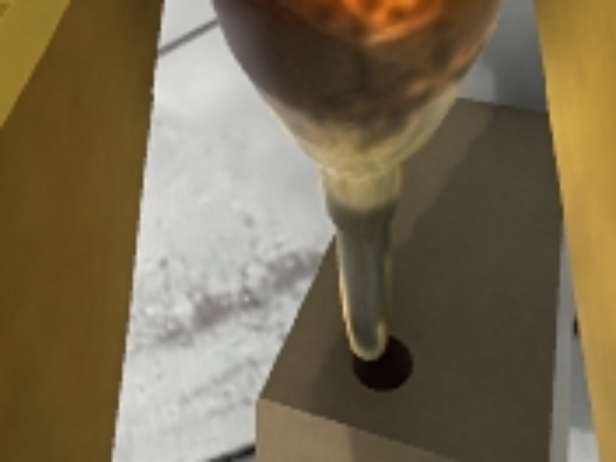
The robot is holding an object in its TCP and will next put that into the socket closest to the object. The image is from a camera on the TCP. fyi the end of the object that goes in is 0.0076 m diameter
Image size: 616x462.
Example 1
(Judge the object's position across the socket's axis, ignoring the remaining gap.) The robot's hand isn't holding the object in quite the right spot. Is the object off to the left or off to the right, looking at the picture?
It's off to the left.
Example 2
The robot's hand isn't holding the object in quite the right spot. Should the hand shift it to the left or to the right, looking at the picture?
It should shift it to the right.
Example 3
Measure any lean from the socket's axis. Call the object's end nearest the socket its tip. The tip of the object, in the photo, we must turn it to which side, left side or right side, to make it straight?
left
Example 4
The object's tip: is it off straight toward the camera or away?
Away, by 19°.
